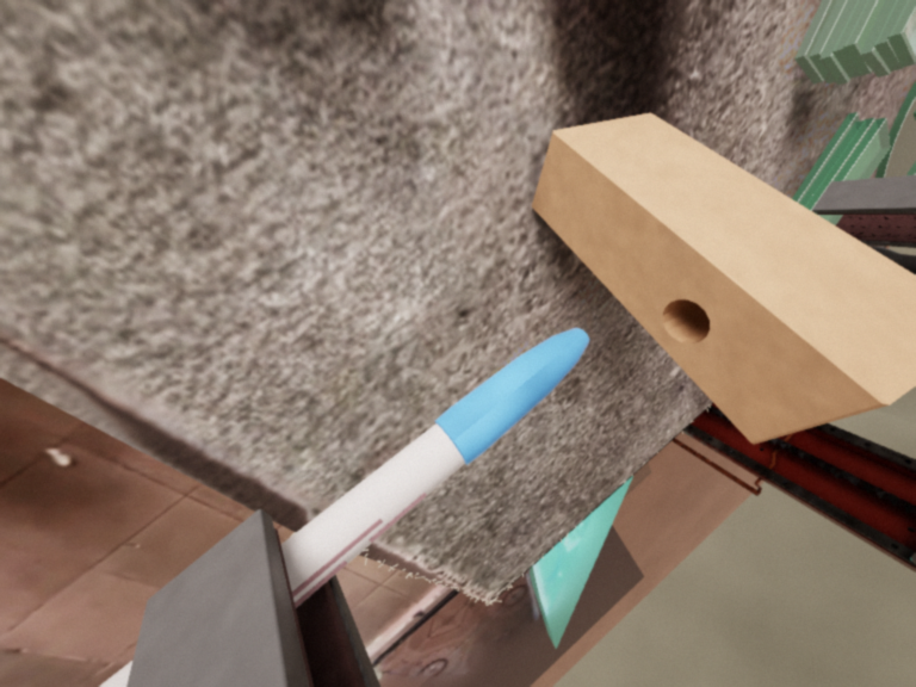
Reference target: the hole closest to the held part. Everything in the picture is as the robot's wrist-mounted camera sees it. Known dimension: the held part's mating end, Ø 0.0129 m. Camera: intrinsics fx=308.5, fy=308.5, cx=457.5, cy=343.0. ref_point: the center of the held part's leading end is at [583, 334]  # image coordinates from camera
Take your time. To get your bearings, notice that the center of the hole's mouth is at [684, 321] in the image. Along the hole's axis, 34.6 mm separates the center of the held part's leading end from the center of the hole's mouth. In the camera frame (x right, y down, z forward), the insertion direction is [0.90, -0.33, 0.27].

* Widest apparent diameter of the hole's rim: 50 px
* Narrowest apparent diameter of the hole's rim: 41 px
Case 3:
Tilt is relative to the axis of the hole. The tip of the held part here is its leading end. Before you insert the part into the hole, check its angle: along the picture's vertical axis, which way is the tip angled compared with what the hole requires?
Up
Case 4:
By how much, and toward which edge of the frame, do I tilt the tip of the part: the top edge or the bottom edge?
14.2° toward the bottom edge
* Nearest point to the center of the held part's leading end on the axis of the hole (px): [597, 360]
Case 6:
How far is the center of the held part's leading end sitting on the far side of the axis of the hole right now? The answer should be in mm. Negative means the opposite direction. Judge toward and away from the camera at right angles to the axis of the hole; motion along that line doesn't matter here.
0.4
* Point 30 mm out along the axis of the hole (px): [610, 355]
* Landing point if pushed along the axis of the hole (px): [669, 298]
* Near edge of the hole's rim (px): [706, 313]
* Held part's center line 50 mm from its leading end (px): [445, 447]
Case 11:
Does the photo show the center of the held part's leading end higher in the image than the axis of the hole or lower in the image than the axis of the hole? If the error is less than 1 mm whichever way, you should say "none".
Higher
